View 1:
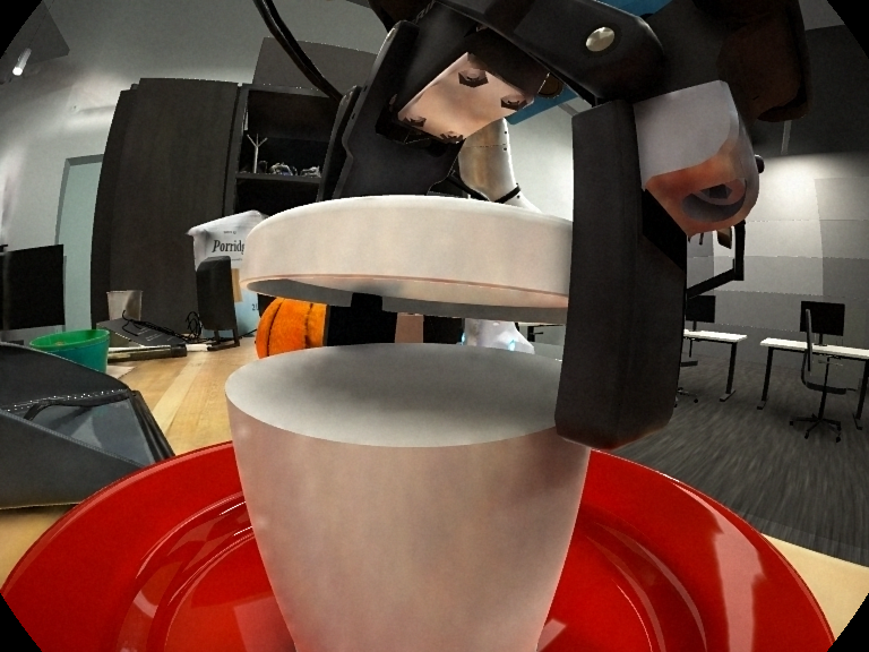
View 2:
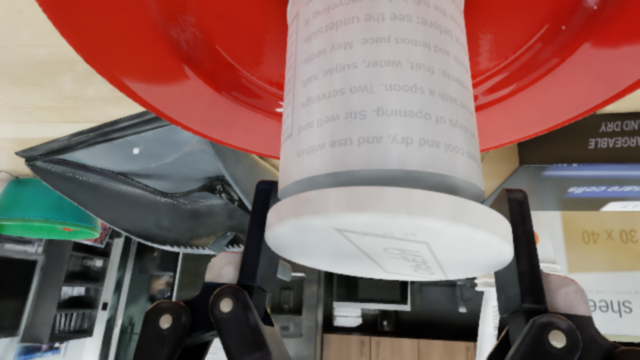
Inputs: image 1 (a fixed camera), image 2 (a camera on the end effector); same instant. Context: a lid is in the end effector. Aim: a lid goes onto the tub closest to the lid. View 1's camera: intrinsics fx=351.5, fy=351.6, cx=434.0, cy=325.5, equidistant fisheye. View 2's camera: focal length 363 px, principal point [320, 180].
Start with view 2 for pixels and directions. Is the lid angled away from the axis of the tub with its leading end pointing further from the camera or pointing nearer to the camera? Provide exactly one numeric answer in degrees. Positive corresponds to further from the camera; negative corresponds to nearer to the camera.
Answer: +7
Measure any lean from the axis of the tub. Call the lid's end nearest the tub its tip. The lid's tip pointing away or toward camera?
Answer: away
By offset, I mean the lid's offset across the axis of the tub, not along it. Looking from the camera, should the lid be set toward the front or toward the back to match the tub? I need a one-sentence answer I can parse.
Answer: It should be set toward the back.
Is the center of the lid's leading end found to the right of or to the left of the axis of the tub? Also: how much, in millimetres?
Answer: Right, 2 mm
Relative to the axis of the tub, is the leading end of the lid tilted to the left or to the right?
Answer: Right
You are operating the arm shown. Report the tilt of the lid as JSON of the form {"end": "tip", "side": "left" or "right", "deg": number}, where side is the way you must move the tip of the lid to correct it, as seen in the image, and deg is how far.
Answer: {"end": "tip", "side": "left", "deg": 3}
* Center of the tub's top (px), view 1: [411, 368]
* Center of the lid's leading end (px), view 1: [441, 309]
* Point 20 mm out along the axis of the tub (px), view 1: [412, 269]
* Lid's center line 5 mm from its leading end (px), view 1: [443, 285]
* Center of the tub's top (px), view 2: [376, 202]
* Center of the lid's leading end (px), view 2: [382, 232]
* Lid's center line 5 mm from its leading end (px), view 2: [381, 246]
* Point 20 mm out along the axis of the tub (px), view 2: [377, 257]
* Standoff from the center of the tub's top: 12 mm
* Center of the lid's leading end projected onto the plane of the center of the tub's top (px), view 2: [381, 198]
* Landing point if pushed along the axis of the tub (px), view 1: [440, 366]
